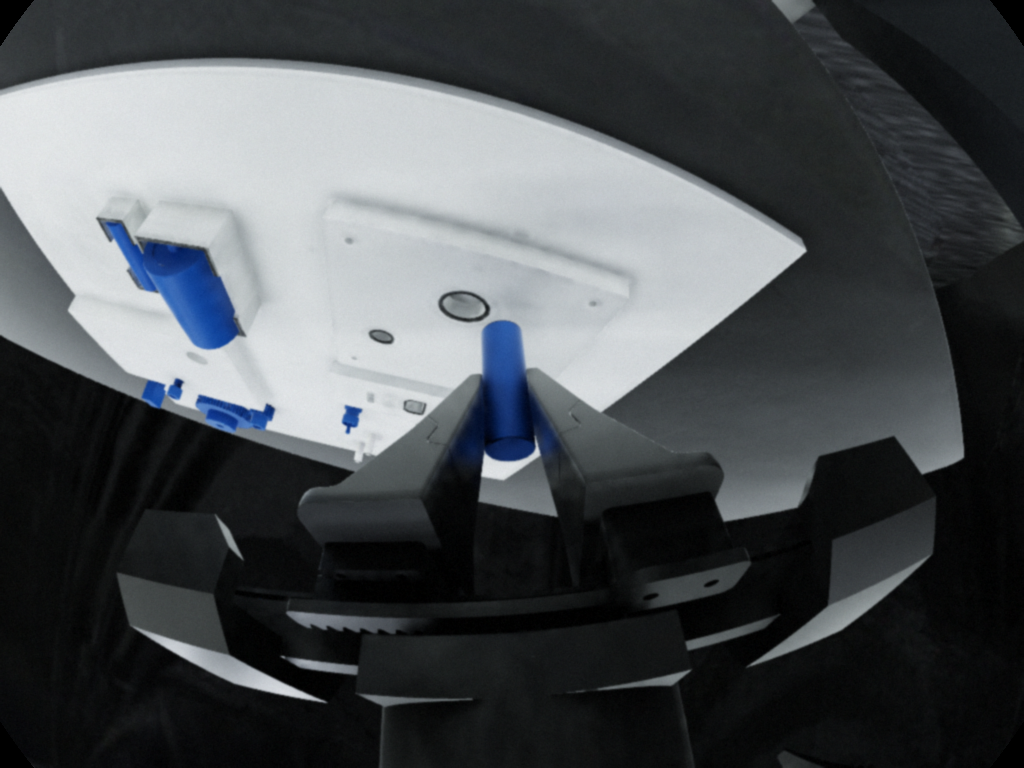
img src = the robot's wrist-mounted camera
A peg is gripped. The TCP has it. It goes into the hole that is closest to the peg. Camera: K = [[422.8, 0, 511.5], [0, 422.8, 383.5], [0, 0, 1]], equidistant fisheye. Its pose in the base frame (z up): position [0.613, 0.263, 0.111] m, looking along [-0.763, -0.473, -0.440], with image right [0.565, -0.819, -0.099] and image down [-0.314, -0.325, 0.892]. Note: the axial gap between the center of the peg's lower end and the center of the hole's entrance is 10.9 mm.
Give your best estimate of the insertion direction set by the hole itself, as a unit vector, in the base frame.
[0.00, 0.00, -1.00]
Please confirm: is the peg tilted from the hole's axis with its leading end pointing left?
yes
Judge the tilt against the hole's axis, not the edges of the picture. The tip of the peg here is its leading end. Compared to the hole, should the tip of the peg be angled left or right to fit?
Right.
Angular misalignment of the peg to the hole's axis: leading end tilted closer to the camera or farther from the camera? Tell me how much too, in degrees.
13° farther
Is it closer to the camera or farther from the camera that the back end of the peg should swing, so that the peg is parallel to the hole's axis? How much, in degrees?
13° farther
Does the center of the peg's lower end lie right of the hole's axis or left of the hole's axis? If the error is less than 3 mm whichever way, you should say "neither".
right
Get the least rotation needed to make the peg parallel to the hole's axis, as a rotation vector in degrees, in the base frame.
[-1, -15, 0]
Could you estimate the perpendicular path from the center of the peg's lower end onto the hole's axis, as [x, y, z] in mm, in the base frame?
[-8.7, 13.5, 0.0]
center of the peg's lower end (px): (501, 334)
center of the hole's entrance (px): (463, 307)
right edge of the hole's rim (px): (485, 310)
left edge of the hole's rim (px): (442, 303)
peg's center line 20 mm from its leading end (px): (504, 375)
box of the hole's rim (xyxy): [442, 293, 485, 319]
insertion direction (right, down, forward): [0.10, -0.89, 0.44]
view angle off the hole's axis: 55°
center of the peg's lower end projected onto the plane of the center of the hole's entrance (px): (504, 311)
